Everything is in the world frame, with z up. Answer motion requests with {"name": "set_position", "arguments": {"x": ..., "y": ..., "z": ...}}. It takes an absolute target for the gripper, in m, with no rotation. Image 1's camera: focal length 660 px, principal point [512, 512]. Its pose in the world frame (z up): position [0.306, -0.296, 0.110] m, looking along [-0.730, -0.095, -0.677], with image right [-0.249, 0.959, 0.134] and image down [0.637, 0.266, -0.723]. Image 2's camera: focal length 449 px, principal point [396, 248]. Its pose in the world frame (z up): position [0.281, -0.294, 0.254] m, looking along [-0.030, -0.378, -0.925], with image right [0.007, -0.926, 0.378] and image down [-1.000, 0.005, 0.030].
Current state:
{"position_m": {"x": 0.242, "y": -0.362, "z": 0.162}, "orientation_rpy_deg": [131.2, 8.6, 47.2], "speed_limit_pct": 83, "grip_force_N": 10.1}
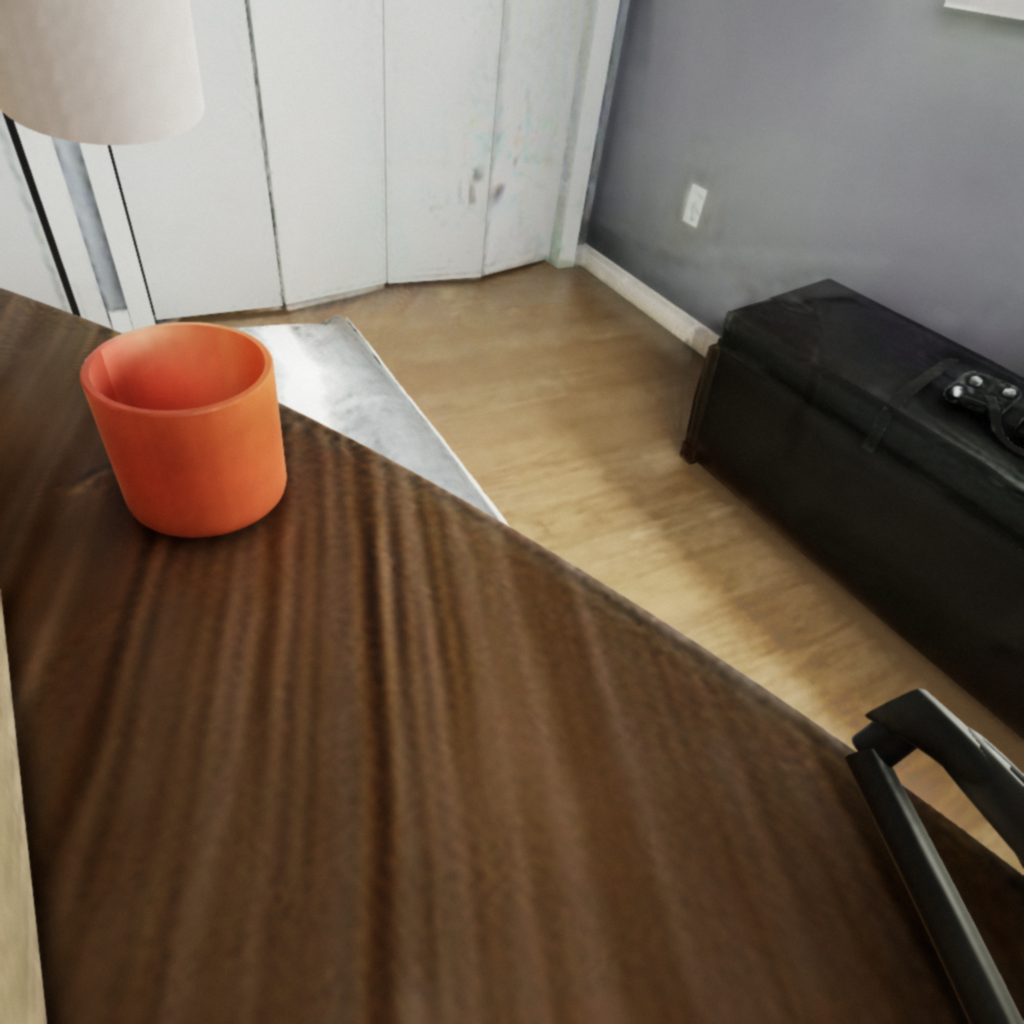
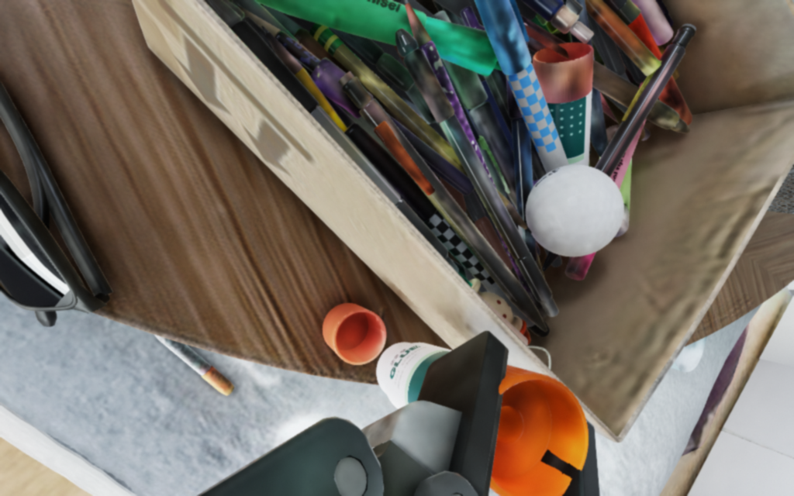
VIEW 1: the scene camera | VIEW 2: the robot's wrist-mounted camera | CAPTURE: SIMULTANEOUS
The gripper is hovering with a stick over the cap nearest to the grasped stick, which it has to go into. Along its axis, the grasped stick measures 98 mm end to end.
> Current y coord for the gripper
-0.362
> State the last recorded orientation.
[131.2, 8.6, 47.2]
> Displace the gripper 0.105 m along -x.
{"name": "set_position", "arguments": {"x": 0.137, "y": -0.362, "z": 0.162}}
